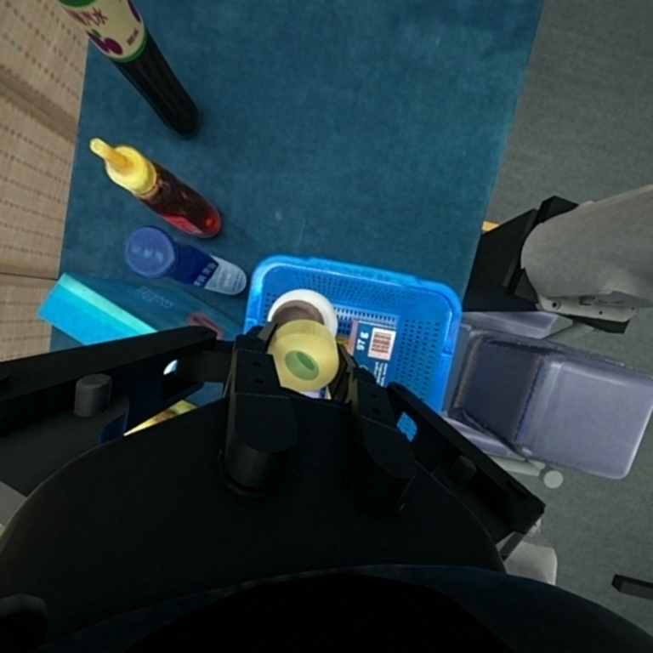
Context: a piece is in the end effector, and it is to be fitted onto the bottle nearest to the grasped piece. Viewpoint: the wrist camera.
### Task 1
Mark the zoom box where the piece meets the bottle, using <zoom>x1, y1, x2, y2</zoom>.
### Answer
<zoom>250, 270, 400, 420</zoom>
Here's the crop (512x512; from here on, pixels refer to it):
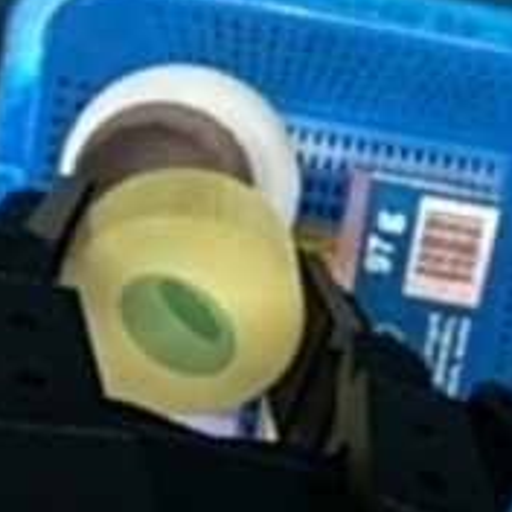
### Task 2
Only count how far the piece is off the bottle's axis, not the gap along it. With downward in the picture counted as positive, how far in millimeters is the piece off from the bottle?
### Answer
+10.7 mm
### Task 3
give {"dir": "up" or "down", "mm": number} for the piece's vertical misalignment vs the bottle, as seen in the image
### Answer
{"dir": "down", "mm": 10.7}
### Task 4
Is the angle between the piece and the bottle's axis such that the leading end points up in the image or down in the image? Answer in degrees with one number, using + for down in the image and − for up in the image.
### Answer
-23
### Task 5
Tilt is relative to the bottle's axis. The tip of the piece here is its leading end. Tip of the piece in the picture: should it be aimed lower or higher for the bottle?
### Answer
lower
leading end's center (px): (185, 265)
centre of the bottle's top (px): (151, 199)
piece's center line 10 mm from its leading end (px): (182, 297)
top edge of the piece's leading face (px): (181, 164)
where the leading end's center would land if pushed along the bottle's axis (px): (193, 252)
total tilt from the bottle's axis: 23°
